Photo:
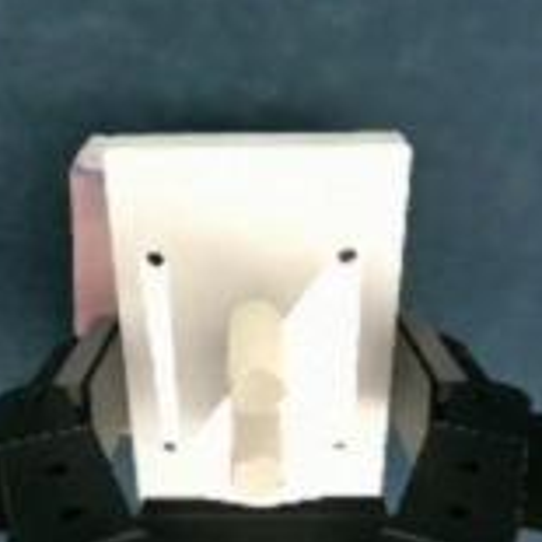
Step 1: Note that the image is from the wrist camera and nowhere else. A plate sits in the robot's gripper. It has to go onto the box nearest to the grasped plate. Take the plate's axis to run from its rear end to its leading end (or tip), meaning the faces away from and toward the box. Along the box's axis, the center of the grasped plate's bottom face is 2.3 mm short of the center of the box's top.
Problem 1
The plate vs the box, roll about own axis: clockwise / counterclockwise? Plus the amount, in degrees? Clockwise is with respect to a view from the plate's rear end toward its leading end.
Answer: counterclockwise, 6 degrees
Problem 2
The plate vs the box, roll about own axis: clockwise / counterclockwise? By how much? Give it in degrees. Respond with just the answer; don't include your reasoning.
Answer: counterclockwise, 6 degrees
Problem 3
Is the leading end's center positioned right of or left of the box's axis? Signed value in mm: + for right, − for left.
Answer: +17.4
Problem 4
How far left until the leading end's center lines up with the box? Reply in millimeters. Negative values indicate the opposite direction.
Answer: +17.4
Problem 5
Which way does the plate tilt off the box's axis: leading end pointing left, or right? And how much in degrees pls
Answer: 0 degrees
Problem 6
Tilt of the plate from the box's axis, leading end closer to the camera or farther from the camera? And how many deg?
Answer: farther, 1 degree
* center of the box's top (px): [184, 323]
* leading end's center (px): [257, 338]
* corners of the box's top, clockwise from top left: [68, 166], [315, 186], [279, 451], [76, 436]
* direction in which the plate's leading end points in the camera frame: [0.00, -0.41, 0.91]
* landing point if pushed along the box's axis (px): [257, 333]
